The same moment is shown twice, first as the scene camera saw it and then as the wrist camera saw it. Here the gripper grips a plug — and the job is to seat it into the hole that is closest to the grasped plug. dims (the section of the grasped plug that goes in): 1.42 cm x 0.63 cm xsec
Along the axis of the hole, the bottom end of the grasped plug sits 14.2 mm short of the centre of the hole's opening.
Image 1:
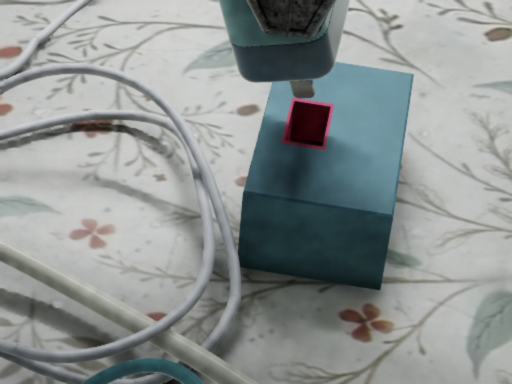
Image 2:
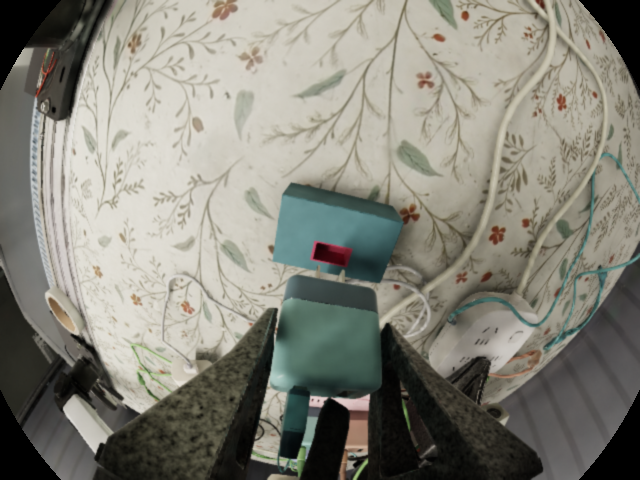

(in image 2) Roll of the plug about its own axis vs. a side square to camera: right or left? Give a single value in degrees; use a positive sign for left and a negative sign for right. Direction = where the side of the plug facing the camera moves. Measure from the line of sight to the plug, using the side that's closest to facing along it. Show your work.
Across its leading end, its midline runs from (316, 267) to (343, 272)
Square to the camera, that would run from (316, 269) to (343, 270)
So it's rolled about 13° right
Answer: -13
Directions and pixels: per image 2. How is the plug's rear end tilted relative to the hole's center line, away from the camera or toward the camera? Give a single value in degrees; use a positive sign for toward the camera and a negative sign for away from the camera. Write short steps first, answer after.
Leading end at (329, 269)
50 mm back along its center line: (324, 364)
If it were straight, that would be at (327, 346)
The difference has a component of 21.7 px away from the camera
At about 1.53 px/mm, that's 21.7 / 1.53 = 14.2 mm
Its rear end leans asin(14.2 / 50) = 16° that way, so its leading end points toward the camera
Answer: -16
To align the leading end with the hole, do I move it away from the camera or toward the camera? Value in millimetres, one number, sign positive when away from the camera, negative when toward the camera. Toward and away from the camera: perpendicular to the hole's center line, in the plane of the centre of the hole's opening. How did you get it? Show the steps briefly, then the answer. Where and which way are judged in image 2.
Image 2: leading end at (329, 269), hole at (331, 254)
Image 1: leading end at (308, 83), hole at (308, 123)
Let g be the gap along the axis, d the offset away from image 2's camera, and s the offset to the right in image 2
s ≈ -0.5 mm
In image 2 it looks 8.0 mm out along the axis: 0.49 g + 0.87 d = 8.0
In image 1 it looks 11.3 mm out along the axis: 0.78 g - 0.09 d - 0.62 s = 11.3
Solving: g = 14.2 mm, d = 1.2 mm
Answer: -1.2
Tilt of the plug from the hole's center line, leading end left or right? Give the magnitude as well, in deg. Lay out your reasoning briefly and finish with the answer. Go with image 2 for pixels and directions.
Leading end at (329, 269)
50 mm back along its center line: (324, 364)
If it were straight, that would be at (327, 346)
The difference has a component of 2.1 px left
At about 2.68 px/mm, that's 2.1 / 2.68 = 0.8 mm
Its rear end leans asin(0.8 / 50) = 1° that way, so its leading end points right
Answer: 1 degree right
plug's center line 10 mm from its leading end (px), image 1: (301, 55)
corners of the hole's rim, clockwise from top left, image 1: (294, 100), (330, 106), (322, 146), (284, 140)
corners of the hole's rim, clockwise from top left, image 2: (316, 242), (349, 249), (344, 265), (312, 259)
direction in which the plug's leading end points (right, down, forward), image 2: [0.06, -0.68, 0.73]
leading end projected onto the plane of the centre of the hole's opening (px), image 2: (330, 256)
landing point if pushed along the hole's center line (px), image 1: (304, 122)
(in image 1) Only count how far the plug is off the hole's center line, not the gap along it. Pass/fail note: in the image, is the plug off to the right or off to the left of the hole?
Off to the left
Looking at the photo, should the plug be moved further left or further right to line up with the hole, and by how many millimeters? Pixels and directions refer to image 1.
Further right, 1.1 mm
